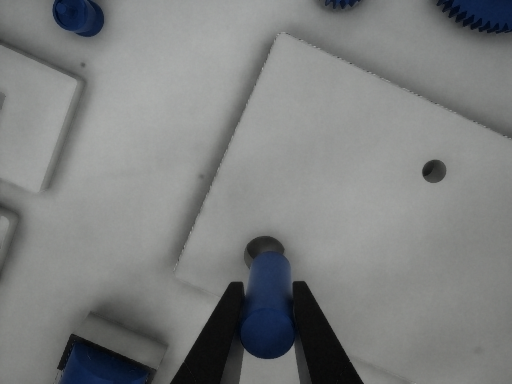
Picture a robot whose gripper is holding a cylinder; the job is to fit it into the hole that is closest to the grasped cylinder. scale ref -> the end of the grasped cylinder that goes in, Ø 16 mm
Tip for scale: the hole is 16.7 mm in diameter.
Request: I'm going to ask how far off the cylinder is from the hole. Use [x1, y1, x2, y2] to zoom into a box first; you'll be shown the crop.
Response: [210, 190, 370, 350]
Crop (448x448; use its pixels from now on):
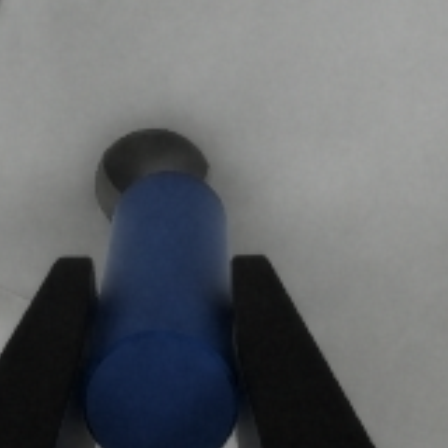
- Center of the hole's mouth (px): [153, 185]
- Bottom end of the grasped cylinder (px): [169, 223]
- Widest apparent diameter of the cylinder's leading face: 114 px
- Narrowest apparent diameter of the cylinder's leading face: 107 px
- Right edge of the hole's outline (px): [212, 188]
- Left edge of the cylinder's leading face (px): [113, 220]
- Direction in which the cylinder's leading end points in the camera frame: [0.05, -0.19, 0.98]
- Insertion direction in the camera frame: [0.05, -0.20, 0.98]
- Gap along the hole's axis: 6 mm
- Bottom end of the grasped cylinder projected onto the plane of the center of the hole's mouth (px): [170, 209]
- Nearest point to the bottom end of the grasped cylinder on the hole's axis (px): [152, 198]
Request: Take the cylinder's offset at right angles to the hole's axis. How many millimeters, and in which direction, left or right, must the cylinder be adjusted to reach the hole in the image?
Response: 3 mm, left
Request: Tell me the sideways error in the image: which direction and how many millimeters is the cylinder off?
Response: Right, 3 mm
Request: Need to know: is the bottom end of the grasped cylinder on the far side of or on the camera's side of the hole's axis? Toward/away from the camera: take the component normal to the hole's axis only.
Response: Far side
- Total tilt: 1°
